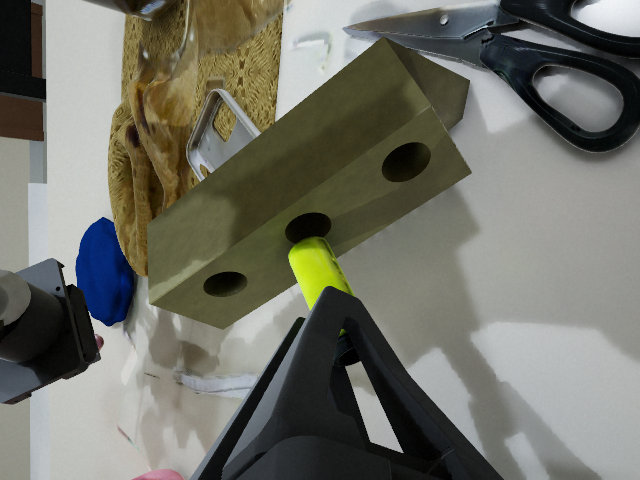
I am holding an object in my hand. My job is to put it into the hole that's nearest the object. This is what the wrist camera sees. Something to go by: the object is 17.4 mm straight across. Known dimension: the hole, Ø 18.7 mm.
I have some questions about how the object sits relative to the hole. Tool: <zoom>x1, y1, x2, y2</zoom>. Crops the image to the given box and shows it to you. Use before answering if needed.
<zoom>220, 180, 440, 400</zoom>
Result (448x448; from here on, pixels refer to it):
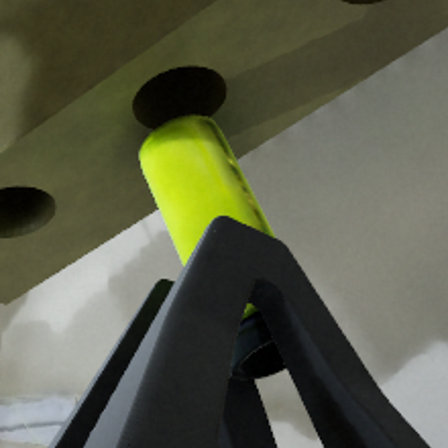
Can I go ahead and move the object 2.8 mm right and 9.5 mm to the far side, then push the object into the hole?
Not yet. That move goes the wrong way. Swing the object's back end 7° left and 2° to the near side, pivoting on its leading end. Move the object 2.8 mm right and 9.5 mm to the near side. Then guide it straight in.
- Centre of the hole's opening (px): (180, 99)
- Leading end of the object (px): (177, 140)
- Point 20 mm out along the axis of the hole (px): (206, 182)
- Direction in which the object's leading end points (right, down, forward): [-0.37, -0.74, 0.56]
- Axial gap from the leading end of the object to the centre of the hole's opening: 2.2 mm
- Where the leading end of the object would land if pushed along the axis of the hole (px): (175, 132)
